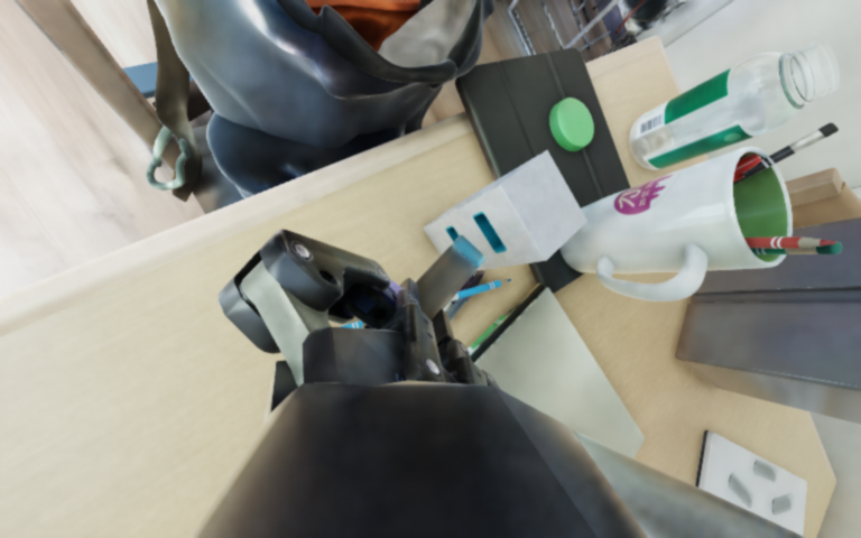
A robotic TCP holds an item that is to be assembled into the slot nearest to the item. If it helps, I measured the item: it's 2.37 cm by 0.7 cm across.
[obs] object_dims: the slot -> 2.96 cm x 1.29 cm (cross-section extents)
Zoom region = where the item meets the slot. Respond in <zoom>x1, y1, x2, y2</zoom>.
<zoom>380, 160, 560, 340</zoom>
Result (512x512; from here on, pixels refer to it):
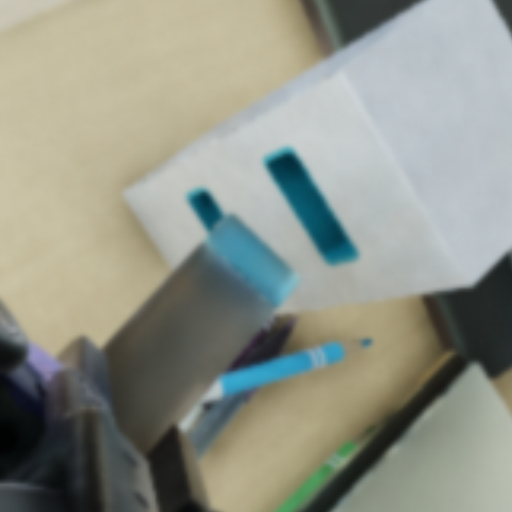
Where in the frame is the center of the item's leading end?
[263, 247]
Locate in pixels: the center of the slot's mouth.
[310, 207]
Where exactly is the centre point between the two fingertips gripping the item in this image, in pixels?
[109, 417]
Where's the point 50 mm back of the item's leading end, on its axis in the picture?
[128, 398]
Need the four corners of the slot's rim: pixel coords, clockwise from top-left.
[264, 163], [292, 150], [357, 254], [326, 261]
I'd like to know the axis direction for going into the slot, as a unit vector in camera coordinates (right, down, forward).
[0.73, -0.58, 0.36]
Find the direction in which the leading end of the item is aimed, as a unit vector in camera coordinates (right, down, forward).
[0.64, -0.68, 0.37]
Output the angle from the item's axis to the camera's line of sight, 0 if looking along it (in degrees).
60 degrees
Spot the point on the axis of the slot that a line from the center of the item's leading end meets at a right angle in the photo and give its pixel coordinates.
[263, 246]
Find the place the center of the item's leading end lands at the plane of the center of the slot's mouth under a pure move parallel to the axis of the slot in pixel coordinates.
[310, 209]
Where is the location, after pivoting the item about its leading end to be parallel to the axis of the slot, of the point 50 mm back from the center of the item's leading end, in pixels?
[106, 374]
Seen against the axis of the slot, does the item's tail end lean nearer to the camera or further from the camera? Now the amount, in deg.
0 degrees
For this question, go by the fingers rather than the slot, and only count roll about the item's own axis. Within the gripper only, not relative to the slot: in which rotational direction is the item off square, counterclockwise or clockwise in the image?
Counterclockwise
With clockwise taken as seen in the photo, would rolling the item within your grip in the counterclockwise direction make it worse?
Yes
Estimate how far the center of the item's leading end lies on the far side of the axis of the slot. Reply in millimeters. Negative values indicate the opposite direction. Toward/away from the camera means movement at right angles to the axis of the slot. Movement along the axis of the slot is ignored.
0.5
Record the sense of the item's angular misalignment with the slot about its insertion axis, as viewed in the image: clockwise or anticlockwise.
anticlockwise
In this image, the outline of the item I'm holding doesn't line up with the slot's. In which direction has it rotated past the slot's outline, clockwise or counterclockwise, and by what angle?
Counterclockwise, 13°.
